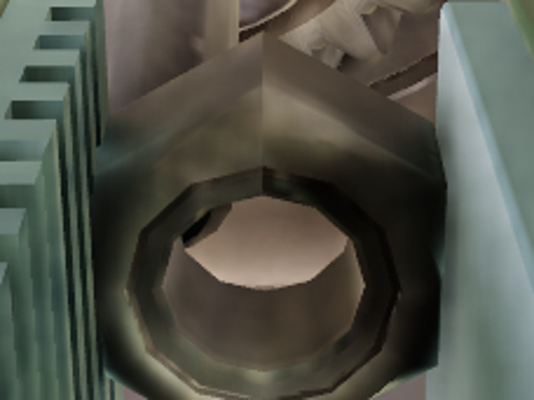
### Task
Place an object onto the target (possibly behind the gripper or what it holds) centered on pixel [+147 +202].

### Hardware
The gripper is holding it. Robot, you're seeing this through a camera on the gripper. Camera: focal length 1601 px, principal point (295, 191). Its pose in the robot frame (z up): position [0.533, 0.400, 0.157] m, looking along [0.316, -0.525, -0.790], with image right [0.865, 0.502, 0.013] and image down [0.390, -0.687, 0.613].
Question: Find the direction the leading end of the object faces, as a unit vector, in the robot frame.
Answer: [0.10, -0.18, -0.98]
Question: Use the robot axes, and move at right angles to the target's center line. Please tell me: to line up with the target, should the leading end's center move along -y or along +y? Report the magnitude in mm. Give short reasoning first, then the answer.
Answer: Move right ≈ -6.1 mm, along [0.90, 0.44, 0.00]
Move farther from the camera ≈ 2.2 mm, along [0.44, -0.90, 0.00]
y: -6.1 × 0.44 + 2.2 × -0.9 = -4.7 mm
=> -y, 4.7 mm
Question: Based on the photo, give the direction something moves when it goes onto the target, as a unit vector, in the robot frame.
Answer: [0.00, 0.00, -1.00]
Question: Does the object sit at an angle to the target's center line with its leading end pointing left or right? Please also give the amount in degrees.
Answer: right, 1°
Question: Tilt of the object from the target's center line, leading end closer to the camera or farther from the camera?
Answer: farther
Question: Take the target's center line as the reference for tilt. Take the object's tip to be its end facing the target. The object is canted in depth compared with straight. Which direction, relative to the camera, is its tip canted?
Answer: Away from the camera
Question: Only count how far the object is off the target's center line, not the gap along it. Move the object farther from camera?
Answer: Yes
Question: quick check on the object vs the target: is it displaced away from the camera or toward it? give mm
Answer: toward the camera, 2.2 mm
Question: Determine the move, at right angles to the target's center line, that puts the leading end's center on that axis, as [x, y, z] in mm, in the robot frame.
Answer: [-4.5, -4.7, 0.0]
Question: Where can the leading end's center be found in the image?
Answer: (264, 210)
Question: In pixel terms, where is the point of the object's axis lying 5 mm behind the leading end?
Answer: (263, 257)
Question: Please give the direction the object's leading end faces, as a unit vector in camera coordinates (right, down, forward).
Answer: [-0.01, -0.44, 0.90]
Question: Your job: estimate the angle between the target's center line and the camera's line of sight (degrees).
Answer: 38°
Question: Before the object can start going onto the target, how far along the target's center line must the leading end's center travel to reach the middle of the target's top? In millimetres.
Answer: 3.0 mm
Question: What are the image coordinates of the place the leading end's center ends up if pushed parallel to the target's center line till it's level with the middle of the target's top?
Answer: (264, 175)
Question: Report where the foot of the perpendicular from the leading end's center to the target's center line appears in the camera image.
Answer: (144, 238)
